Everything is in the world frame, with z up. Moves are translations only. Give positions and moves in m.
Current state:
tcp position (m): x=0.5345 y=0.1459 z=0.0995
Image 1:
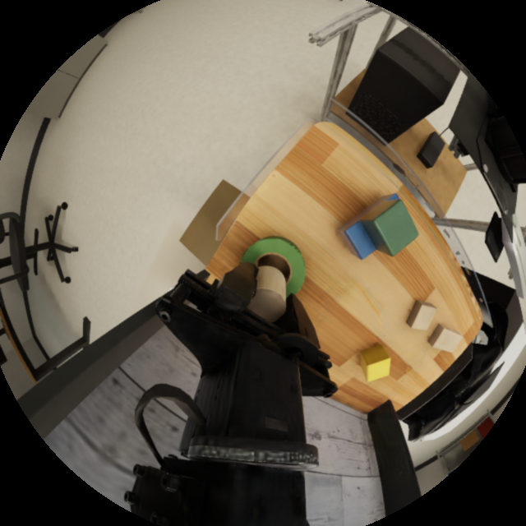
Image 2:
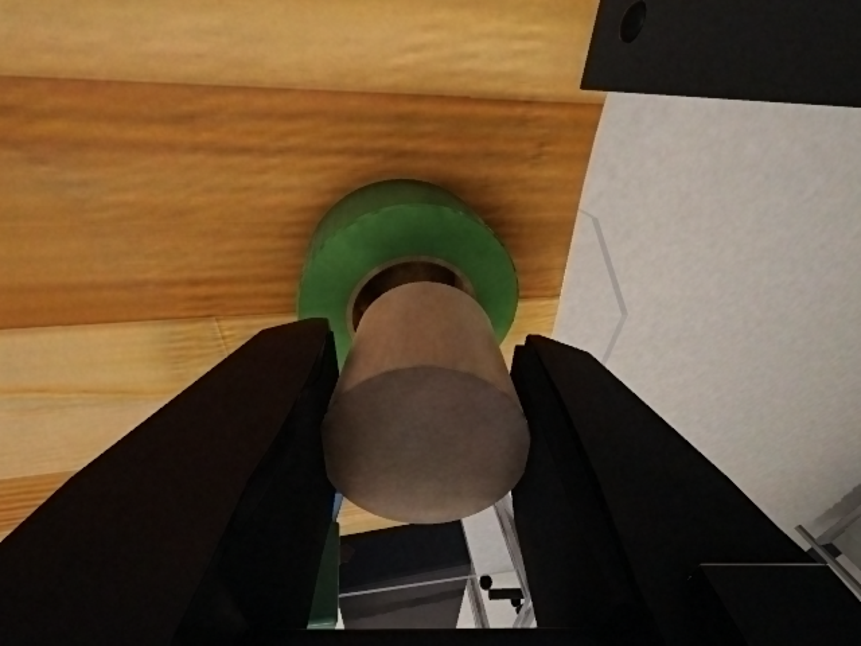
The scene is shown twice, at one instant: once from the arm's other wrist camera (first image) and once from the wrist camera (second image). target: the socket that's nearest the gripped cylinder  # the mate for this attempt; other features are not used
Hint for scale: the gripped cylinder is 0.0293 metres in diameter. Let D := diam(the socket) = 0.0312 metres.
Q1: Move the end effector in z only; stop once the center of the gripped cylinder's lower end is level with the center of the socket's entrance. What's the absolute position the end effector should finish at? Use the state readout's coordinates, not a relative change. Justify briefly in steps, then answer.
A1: Now at x=0.5345 y=0.1459 z=0.0995
Move by x=0.0000 y=0.0000 z=-0.0180
x: 0.5345 + 0.0000 = 0.5345
y: 0.1459 + 0.0000 = 0.1459
z: 0.0995 - 0.0180 = 0.0815
Answer: x=0.5345 y=0.1459 z=0.0815
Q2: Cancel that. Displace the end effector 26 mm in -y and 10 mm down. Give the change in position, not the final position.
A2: x=0.0000 y=-0.0260 z=-0.0100
